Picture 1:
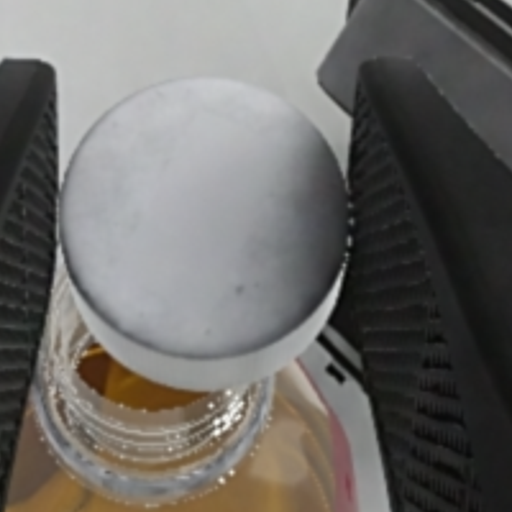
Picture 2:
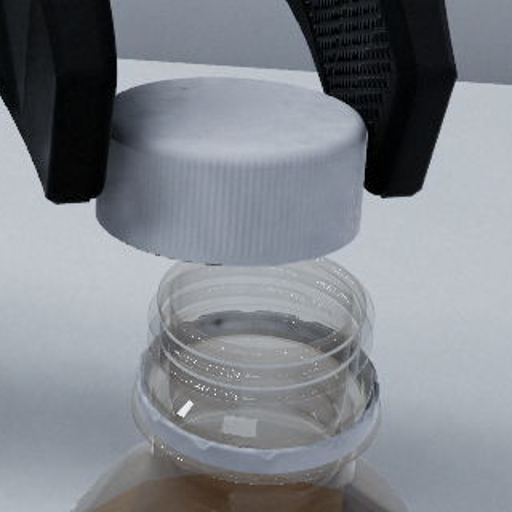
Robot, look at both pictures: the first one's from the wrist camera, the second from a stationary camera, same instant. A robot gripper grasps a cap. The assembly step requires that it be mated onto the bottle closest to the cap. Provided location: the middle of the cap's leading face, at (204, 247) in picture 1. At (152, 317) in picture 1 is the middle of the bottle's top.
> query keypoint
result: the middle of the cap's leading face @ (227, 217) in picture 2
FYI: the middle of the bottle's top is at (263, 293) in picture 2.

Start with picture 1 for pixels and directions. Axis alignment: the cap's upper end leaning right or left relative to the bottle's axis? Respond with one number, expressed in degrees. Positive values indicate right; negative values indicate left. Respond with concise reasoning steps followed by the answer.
Bottom at (204, 247)
10 mm back along its center line: (203, 212)
If it were straight, that would be at (208, 198)
The difference has a component of 4.6 px left
At about 9.66 px/mm, that's 4.6 / 9.66 = 0.5 mm
Its upper end leans asin(0.5 / 10) = 3° that way, so its bottom points right
Answer: -3
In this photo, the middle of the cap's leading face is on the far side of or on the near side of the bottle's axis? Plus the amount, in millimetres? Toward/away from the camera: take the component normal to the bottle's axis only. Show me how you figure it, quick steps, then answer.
Picture 1: bottom at (204, 247), bottle at (152, 317)
Picture 2: bottom at (227, 217), bottle at (263, 293)
Let g be the gap along the axis, d the offset away from picture 1's camera, and s the offset to the right in picture 1
s ≈ 5.4 mm
In picture 1 it looks 7.3 mm out along the axis: 0.44 g + 0.9 d - 0.04 s = 7.3
In picture 2 it looks 8.3 mm out along the axis: 0.84 g - 0.52 d - 0.14 s = 8.3
Solving: g = 12.2 mm, d = 2.4 mm
Answer: 2.4 mm to the far side
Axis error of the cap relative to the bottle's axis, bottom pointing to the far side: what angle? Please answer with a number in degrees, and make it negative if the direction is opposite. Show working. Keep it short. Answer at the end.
If it were straight, the cap would be seen about 29° from end-on
It's seen about 20° from end-on
Its upper end leans 29 - 20 = 9° to the near side, so its bottom points to the far side
Answer: 9
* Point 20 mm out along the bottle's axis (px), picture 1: (154, 226)
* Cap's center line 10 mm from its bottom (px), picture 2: (231, 134)
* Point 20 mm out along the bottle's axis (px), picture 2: (272, 144)
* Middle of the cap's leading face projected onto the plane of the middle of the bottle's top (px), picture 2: (223, 307)
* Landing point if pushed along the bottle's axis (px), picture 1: (200, 300)
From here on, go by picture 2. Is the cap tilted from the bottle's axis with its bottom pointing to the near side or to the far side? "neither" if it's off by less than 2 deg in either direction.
Near side
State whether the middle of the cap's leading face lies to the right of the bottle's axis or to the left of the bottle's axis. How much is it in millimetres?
4.7 mm left
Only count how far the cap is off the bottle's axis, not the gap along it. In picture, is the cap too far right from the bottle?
No
